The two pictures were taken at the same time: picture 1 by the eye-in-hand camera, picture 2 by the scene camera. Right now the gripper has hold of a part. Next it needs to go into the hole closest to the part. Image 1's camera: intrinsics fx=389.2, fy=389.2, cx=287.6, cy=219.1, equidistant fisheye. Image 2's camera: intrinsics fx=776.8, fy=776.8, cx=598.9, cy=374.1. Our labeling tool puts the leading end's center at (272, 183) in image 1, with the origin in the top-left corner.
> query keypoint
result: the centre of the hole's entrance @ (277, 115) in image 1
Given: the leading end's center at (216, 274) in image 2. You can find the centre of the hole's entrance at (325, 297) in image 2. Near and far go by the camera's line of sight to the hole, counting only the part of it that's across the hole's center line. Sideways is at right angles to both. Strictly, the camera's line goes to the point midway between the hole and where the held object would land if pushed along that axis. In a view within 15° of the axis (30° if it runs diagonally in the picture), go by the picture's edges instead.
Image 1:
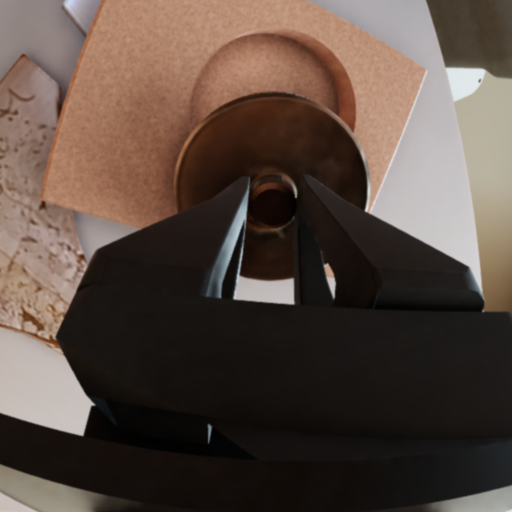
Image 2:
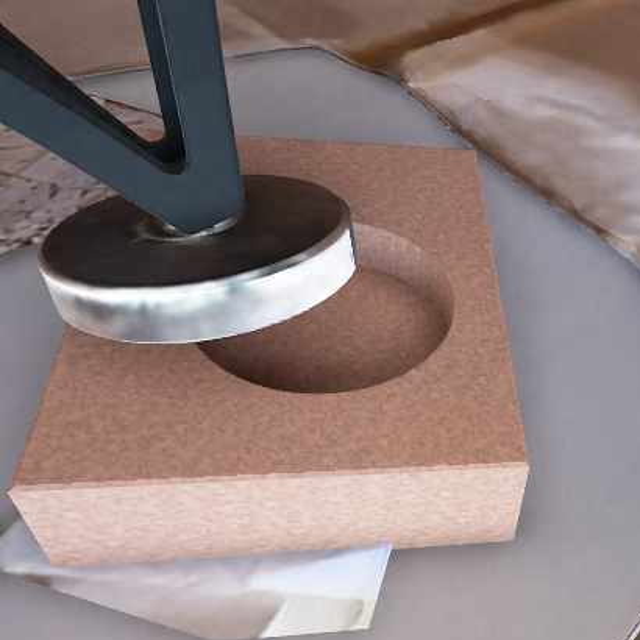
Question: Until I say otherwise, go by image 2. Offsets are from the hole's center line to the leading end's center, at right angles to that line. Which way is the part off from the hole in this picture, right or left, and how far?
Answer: Left, 25 mm
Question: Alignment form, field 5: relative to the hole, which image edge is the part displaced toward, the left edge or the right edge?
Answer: Left edge
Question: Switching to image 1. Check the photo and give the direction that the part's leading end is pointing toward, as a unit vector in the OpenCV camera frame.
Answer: [-0.05, -0.35, 0.93]
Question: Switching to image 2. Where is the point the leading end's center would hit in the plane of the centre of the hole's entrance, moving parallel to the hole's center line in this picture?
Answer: (223, 307)
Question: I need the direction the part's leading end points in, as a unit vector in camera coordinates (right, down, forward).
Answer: [-0.02, 0.83, 0.56]
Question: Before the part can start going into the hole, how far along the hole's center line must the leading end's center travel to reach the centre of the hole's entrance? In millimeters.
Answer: 11 mm
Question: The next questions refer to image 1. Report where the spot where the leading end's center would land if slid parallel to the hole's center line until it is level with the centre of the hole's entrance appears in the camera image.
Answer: (264, 177)
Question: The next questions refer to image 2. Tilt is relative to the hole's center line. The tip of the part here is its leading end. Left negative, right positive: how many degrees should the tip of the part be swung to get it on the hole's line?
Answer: -5°
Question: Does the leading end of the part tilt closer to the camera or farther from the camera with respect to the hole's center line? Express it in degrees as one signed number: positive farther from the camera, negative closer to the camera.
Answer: -15
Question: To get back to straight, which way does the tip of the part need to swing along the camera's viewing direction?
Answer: Away from the camera
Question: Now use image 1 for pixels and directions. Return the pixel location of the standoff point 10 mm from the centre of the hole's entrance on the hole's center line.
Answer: (285, 116)
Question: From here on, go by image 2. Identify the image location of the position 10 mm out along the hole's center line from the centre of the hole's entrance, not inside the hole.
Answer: (323, 269)
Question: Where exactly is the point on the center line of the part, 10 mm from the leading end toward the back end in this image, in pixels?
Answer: (206, 237)
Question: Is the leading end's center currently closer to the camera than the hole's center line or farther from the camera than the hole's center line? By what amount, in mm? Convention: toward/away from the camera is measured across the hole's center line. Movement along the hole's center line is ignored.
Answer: 0 mm
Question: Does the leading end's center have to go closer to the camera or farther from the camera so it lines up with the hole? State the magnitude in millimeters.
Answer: 0 mm
